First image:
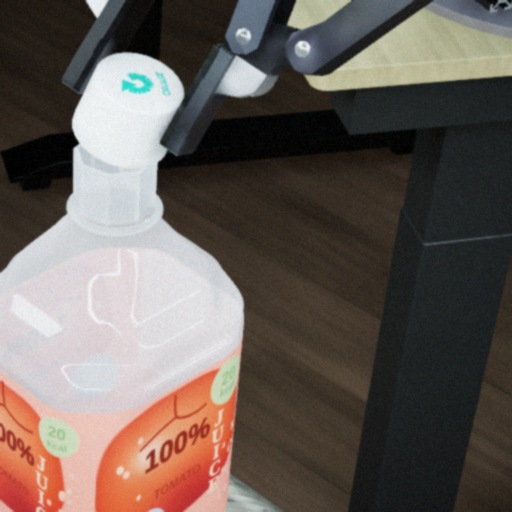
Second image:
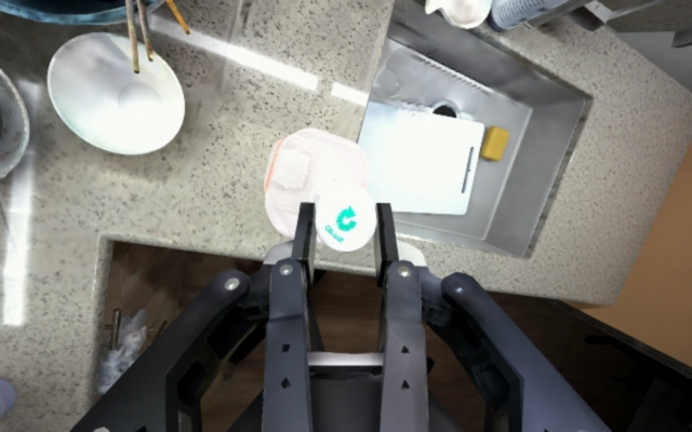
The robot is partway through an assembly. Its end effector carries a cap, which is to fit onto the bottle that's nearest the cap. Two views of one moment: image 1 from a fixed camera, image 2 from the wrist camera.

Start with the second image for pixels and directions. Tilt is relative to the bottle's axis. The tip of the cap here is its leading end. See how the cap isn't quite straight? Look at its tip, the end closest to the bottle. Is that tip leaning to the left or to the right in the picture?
Right
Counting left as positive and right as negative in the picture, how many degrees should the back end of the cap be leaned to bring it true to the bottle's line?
-17°
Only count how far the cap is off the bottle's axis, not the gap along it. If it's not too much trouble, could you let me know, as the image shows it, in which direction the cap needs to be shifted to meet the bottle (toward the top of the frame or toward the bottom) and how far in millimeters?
Toward the top of the frame, 2.6 mm
